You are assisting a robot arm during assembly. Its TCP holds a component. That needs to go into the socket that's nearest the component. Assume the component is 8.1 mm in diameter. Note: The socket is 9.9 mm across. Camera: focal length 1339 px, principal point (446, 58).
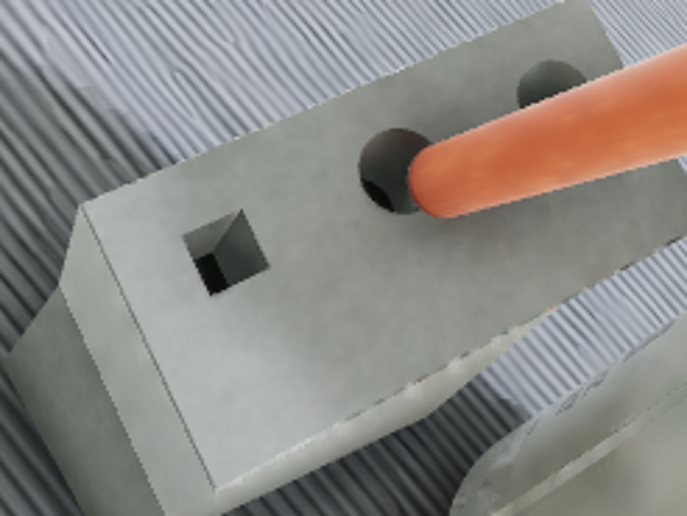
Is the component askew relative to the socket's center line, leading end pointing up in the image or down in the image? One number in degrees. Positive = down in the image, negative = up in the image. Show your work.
Leading end at (439, 182)
30 mm back along its center line: (565, 140)
If it were straight, that would be at (540, 91)
The difference has a component of 44.0 px down in the image
At about 10.4 px/mm, that's 44.0 / 10.4 = 4.2 mm
Its rear end leans asin(4.2 / 30) = 8° that way, so its leading end points up in the image
Answer: -8
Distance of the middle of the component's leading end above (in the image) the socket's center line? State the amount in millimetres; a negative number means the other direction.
-1.1
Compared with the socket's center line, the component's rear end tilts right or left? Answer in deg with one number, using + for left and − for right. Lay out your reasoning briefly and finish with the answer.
Leading end at (439, 182)
30 mm back along its center line: (565, 140)
If it were straight, that would be at (540, 91)
The difference has a component of 25.9 px right
At about 10.31 px/mm, that's 25.9 / 10.31 = 2.5 mm
Its rear end leans asin(2.5 / 30) = 5° that way, so its leading end points left
Answer: -5
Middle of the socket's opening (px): (401, 170)
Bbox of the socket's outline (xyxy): [358, 128, 444, 214]
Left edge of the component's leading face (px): (405, 178)
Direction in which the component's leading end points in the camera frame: [-0.38, 0.21, 0.90]
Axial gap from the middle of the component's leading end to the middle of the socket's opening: 0.7 mm
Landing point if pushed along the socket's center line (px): (437, 183)
